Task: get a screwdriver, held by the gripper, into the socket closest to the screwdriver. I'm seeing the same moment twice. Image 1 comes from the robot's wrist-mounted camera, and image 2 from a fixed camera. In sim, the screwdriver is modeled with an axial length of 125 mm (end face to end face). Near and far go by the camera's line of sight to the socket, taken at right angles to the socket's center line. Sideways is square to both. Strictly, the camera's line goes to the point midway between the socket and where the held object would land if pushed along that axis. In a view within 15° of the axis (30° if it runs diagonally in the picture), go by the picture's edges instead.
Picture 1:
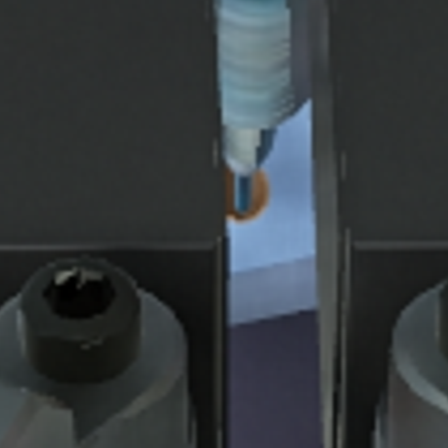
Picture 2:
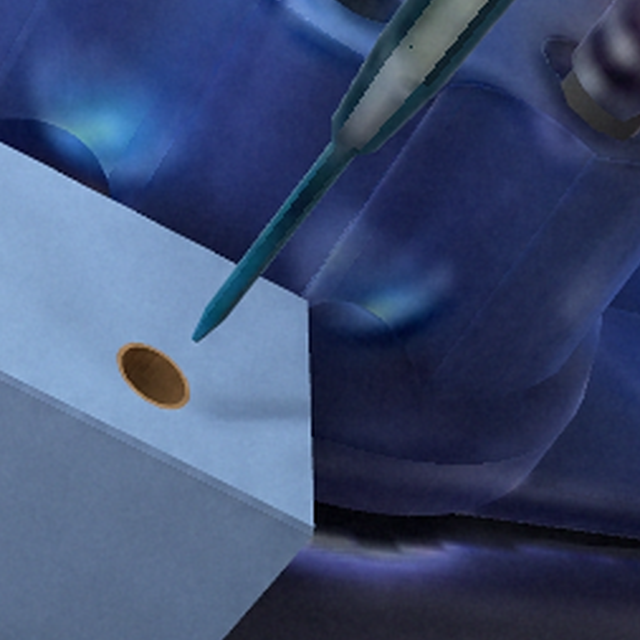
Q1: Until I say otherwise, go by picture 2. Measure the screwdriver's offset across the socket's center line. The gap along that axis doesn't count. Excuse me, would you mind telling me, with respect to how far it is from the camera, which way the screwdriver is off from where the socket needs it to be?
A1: Too near the camera
